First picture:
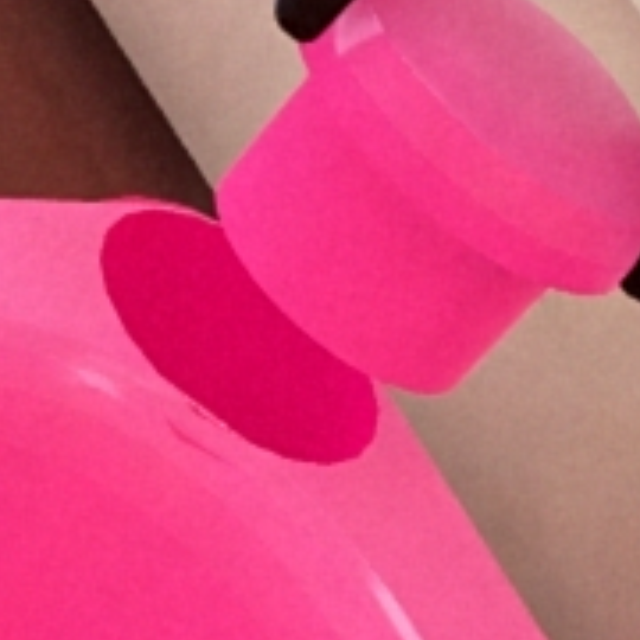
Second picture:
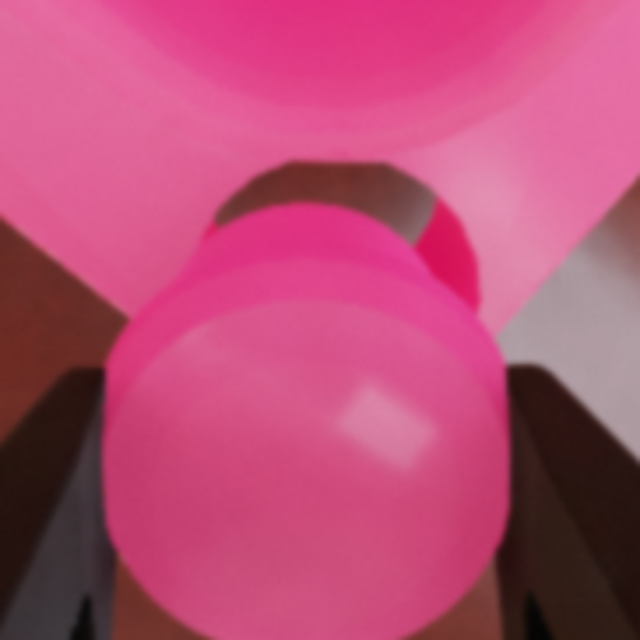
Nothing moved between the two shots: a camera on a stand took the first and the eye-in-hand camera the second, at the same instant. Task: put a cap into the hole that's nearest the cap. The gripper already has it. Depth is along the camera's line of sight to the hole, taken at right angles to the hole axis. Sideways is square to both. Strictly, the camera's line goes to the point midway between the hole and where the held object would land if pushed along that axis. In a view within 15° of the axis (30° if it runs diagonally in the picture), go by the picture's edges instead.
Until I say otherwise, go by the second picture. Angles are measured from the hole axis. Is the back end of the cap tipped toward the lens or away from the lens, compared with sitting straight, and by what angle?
Away from the lens, 6°
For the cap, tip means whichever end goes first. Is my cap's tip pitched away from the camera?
No.
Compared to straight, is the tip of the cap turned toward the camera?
Yes
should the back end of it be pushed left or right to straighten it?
right
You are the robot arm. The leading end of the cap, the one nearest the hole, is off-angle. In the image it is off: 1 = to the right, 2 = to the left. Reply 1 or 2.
1
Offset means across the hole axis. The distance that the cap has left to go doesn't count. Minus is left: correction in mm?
3 mm
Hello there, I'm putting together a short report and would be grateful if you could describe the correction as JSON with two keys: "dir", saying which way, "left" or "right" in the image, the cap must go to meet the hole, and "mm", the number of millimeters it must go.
{"dir": "right", "mm": 3}
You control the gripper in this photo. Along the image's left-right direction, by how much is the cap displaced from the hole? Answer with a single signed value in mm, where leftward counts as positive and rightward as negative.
+3 mm
